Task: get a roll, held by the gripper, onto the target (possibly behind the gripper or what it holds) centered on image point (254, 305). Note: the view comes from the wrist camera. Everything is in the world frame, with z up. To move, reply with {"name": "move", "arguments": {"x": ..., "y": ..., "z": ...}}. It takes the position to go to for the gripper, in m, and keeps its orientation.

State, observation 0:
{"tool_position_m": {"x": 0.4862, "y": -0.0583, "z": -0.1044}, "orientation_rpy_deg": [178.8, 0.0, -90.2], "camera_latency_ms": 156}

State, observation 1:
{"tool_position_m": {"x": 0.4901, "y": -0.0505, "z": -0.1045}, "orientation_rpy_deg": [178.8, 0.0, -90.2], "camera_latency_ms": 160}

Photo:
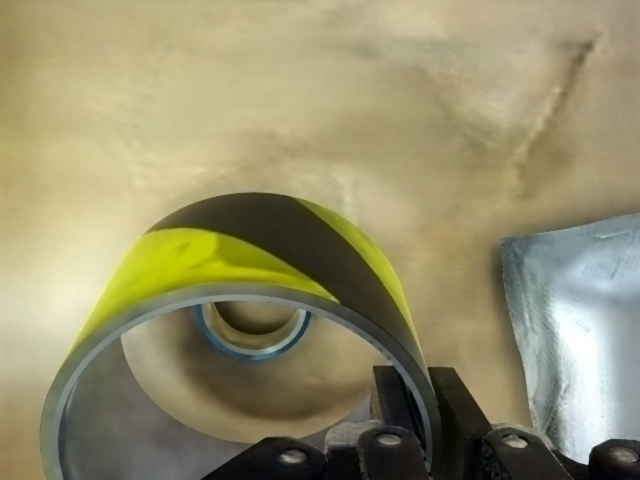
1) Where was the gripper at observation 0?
{"x": 0.4862, "y": -0.0583, "z": -0.1044}
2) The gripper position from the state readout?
{"x": 0.4901, "y": -0.0505, "z": -0.1045}
